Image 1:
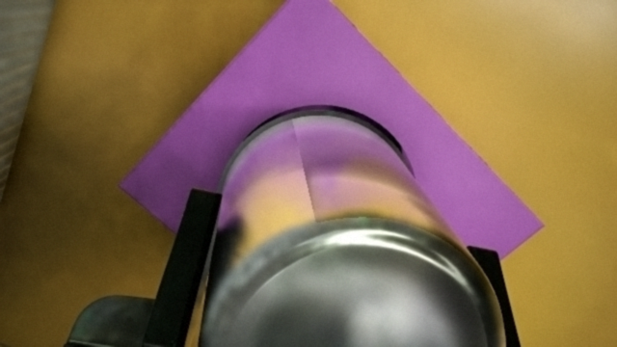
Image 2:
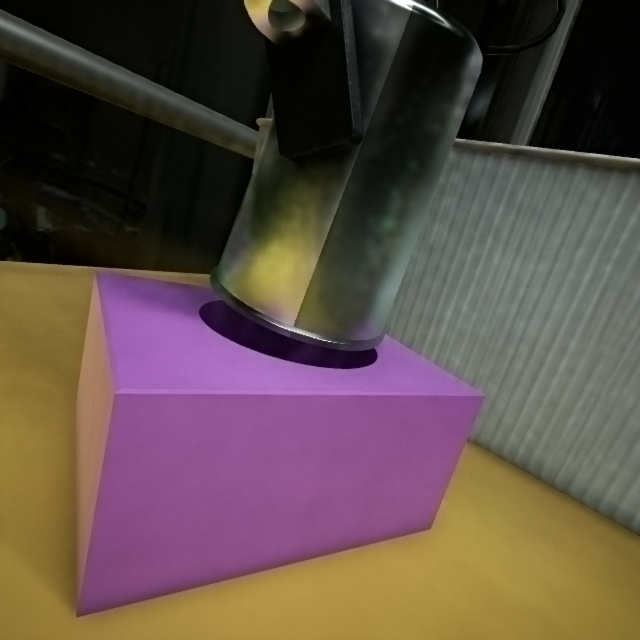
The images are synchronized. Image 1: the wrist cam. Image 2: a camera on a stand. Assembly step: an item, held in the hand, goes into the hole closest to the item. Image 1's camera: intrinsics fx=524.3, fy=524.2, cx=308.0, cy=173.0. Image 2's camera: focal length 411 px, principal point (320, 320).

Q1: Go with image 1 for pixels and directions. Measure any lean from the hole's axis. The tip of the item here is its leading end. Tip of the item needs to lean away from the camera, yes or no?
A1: No
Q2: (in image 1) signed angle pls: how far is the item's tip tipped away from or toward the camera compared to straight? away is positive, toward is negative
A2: +6.6°
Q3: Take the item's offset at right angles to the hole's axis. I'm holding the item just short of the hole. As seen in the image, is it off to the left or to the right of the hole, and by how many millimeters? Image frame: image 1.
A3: To the left, 1 mm
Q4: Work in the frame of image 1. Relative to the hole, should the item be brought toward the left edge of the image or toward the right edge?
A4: It should be brought toward the right edge.
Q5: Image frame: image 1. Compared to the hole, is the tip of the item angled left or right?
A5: Left.
